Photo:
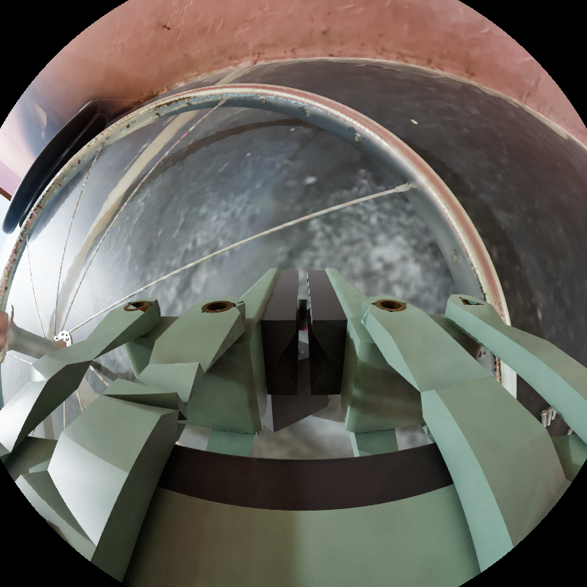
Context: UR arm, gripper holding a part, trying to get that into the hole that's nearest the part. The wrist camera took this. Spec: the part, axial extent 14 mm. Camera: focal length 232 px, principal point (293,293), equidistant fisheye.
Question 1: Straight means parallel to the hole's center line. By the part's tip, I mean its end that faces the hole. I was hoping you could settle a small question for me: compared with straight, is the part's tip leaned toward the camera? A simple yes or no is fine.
Yes
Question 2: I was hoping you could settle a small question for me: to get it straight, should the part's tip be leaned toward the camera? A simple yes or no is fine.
No
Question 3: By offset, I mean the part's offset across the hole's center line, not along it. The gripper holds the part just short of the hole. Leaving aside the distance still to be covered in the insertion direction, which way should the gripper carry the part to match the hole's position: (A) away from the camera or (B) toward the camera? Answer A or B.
B
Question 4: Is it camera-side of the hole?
No.
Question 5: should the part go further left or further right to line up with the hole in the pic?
further left
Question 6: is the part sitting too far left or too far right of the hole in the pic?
too far right
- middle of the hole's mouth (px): (295,352)
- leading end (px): (302,330)
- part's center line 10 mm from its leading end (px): (302,307)
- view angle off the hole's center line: 70 degrees
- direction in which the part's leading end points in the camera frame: [0.00, 1.00, -0.02]
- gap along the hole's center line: 7.7 mm
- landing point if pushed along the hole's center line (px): (302,346)
